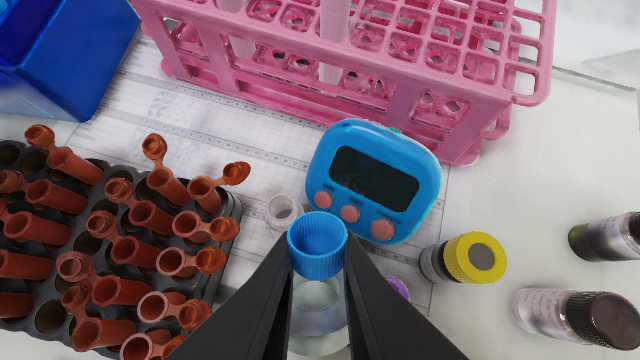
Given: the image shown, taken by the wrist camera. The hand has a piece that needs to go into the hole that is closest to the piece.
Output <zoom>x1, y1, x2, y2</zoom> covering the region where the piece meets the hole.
<zoom>220, 140, 440, 360</zoom>
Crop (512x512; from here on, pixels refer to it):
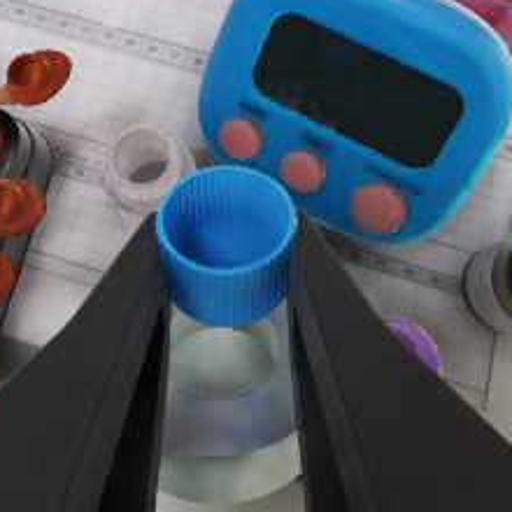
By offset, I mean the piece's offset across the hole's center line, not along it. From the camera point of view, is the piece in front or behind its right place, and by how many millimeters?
In front, 10.9 mm
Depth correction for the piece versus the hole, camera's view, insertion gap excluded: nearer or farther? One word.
farther
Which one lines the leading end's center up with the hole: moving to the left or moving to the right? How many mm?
1.9 mm left
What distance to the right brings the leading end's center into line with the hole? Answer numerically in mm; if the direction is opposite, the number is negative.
-1.9
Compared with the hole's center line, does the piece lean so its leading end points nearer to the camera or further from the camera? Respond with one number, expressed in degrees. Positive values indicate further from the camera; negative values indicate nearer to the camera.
12
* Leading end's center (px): [228, 271]
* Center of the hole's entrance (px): [218, 344]
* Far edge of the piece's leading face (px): [226, 220]
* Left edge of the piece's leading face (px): [163, 273]
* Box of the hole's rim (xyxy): [158, 299, 278, 397]
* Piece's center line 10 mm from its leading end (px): [226, 233]
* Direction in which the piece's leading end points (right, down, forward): [0.02, 0.77, 0.64]
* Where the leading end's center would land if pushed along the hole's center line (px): [229, 391]
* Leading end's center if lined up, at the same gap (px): [215, 228]
